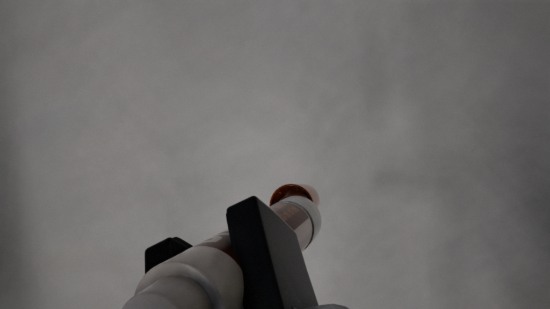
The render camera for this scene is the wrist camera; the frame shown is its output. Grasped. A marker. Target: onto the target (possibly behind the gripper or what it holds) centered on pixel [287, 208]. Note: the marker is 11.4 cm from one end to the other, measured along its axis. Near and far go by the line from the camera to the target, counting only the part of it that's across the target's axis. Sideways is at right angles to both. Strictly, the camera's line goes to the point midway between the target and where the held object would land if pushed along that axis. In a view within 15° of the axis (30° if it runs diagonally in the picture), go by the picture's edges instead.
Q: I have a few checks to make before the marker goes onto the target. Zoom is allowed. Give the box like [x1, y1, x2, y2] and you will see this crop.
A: [250, 150, 350, 250]
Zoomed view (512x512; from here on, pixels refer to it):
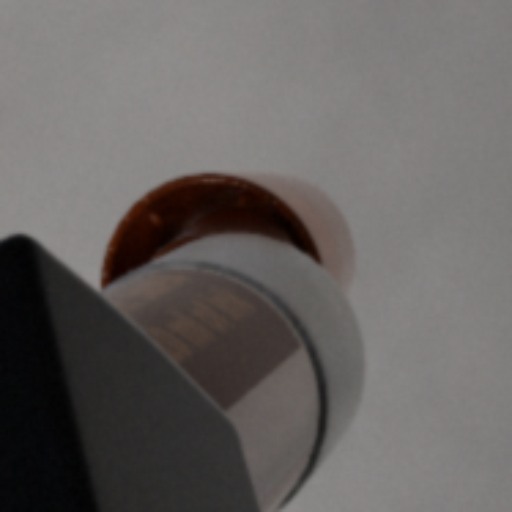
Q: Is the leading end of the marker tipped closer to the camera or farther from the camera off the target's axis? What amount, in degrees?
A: 0 degrees
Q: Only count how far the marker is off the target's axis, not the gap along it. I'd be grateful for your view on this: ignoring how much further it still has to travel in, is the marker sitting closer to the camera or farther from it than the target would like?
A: closer
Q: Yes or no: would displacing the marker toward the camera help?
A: No
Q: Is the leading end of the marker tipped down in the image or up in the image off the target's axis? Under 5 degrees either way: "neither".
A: neither
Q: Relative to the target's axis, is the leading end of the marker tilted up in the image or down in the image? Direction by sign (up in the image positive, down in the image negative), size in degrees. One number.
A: 1
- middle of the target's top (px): [194, 298]
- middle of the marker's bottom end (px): [241, 359]
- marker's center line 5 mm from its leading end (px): [225, 371]
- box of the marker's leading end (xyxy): [119, 232, 367, 486]
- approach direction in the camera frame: [0.27, -0.01, 0.96]
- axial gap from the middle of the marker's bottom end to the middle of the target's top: 10.0 mm
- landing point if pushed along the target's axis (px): [270, 339]
